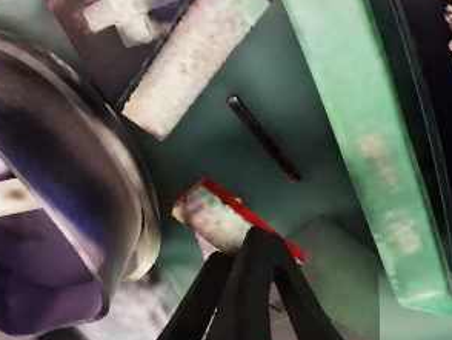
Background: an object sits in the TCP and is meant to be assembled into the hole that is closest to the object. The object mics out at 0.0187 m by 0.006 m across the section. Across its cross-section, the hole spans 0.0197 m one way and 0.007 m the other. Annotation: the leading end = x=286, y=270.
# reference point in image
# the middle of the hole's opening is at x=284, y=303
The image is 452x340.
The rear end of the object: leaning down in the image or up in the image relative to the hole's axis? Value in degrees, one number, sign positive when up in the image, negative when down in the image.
+2

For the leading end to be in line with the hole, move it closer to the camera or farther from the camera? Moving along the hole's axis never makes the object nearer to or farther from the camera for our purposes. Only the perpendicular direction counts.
Farther

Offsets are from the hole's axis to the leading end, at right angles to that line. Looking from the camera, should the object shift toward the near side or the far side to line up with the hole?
Far side

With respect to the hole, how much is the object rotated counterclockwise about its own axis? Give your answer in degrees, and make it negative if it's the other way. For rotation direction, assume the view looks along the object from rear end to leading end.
+3

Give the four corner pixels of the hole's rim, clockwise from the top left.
x=269, y=304, x=303, y=287, x=301, y=302, x=266, y=318

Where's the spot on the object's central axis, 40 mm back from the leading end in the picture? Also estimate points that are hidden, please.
x=203, y=207

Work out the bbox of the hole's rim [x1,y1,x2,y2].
[266, 287, 303, 318]

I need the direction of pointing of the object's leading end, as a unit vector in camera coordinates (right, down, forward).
[0.73, 0.65, 0.21]

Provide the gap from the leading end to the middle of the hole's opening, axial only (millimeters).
10.6 mm

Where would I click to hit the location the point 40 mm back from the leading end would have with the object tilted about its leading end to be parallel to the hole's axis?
x=200, y=210
